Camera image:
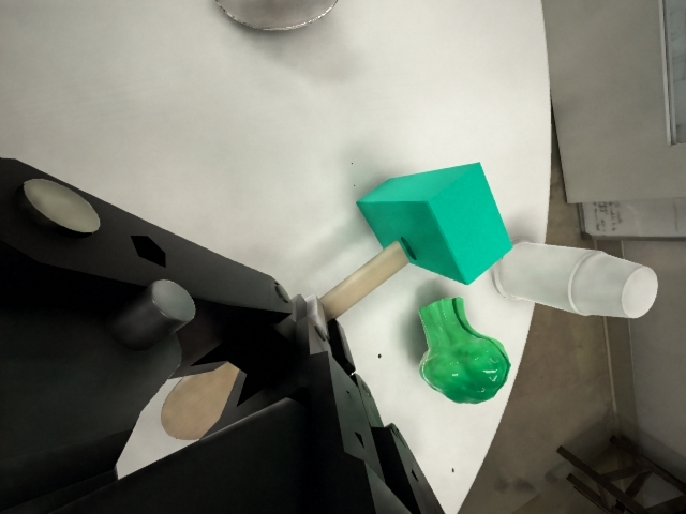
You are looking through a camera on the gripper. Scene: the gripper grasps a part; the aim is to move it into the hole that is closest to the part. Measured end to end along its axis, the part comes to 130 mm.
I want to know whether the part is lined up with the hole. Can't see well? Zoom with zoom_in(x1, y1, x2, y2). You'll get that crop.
zoom_in(310, 200, 430, 320)
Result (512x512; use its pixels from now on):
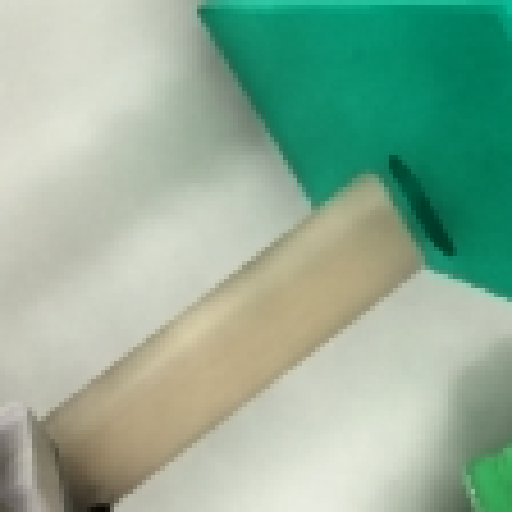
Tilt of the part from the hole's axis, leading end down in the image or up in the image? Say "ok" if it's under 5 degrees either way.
ok
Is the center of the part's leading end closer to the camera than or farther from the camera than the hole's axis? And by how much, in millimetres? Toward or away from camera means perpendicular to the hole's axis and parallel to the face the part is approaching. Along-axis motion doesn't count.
0 mm
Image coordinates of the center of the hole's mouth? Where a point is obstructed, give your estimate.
(421, 207)
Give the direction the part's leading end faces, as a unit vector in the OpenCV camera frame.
[0.79, -0.59, 0.15]
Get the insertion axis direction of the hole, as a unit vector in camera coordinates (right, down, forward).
[0.79, -0.59, 0.14]
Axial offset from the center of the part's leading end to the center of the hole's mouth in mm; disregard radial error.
3 mm
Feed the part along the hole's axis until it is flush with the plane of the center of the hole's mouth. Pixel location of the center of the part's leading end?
(417, 203)
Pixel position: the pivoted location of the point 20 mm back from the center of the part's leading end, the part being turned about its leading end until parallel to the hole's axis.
(266, 320)
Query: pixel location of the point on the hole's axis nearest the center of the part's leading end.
(403, 220)
